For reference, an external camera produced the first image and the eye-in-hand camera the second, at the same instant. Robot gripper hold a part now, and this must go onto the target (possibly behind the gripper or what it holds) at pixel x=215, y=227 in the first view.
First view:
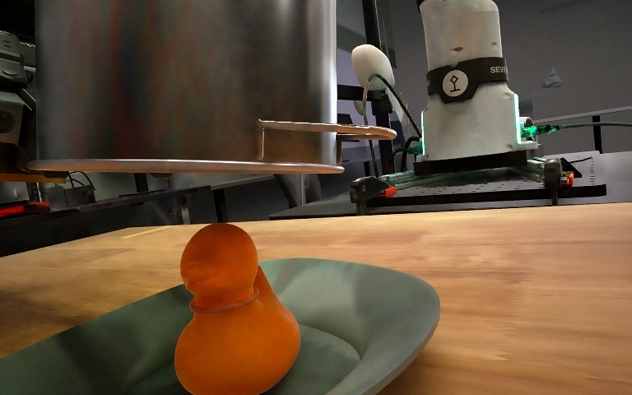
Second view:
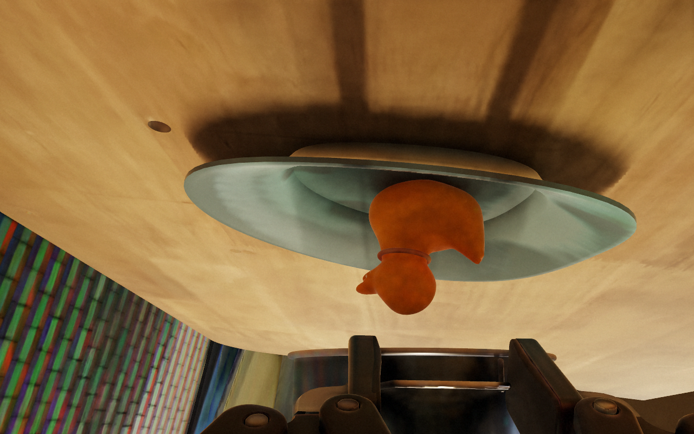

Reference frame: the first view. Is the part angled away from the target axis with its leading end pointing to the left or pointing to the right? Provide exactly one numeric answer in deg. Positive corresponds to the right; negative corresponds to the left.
-8

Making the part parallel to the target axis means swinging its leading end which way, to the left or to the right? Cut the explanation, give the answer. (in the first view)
Right

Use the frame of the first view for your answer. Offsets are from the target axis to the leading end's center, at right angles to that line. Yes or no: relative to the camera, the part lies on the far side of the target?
Yes

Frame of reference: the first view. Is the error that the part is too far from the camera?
Yes

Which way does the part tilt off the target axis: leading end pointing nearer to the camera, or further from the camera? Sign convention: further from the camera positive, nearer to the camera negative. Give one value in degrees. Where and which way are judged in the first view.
-1
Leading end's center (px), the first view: (200, 172)
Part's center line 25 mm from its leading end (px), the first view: (199, 97)
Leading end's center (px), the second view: (418, 354)
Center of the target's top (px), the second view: (404, 311)
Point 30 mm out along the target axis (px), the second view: (396, 389)
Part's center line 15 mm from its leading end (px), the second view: (419, 397)
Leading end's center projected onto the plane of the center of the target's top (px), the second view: (422, 307)
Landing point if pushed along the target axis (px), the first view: (208, 224)

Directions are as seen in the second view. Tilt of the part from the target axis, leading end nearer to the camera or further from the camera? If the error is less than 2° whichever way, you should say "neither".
Nearer
